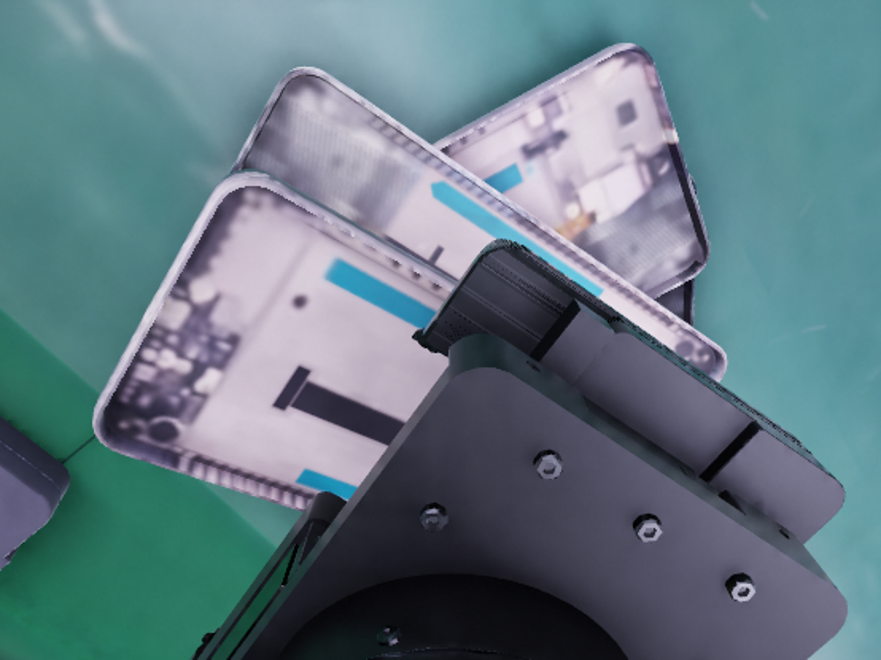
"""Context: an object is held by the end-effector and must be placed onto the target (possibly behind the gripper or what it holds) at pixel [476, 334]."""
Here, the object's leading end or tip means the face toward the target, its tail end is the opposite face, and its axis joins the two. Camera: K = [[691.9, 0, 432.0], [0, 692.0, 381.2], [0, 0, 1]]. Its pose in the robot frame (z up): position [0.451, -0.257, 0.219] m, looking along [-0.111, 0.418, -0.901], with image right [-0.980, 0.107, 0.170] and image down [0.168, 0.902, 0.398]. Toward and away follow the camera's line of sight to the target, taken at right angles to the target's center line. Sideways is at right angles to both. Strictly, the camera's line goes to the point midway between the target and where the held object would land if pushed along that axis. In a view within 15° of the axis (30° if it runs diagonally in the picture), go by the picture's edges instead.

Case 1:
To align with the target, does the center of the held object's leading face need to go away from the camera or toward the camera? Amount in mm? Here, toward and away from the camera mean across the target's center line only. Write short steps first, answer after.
Leading end at [440, 424], target at [476, 334]
Gap along the axis ≈ 21.7 mm
Pushed straight on, it lands at [428, 392]
Its miss has a component of 29.1 px away from the camera
Scale that way ≈ 2.93 px/mm
Offset = 29.1 / 2.93 = 9.9 mm
Answer: toward, 9.9 mm
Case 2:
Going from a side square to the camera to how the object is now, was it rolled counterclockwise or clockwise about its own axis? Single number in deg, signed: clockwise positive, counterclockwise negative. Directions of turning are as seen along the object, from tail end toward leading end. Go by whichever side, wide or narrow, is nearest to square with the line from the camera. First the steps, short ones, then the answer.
Across its leading end, its midline runs from [368, 517] to [522, 318]
Square to the camera, that would run from [318, 480] to [562, 368]
So it's rolled about 34° counterclockwise
Answer: -34
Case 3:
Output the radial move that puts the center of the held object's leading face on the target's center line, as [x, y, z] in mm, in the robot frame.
[-16.9, -16.6, 0.0]
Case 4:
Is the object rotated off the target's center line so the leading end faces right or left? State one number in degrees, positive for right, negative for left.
-1
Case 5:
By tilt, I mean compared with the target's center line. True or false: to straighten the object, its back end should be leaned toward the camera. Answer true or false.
true
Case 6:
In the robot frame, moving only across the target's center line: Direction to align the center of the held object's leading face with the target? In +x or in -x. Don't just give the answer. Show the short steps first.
Move right ≈ 21.5 mm, along [-0.94, -0.34, 0.00]
Move away from the camera ≈ -9.9 mm, along [-0.34, 0.94, 0.00]
x: 21.5 × -0.94 + -9.9 × -0.34 = -16.8 mm
Answer: -x
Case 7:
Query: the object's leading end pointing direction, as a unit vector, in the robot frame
[0.08, -0.18, -0.98]
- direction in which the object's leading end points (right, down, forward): [-0.26, -0.54, 0.80]
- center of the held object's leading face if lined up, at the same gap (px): [494, 361]
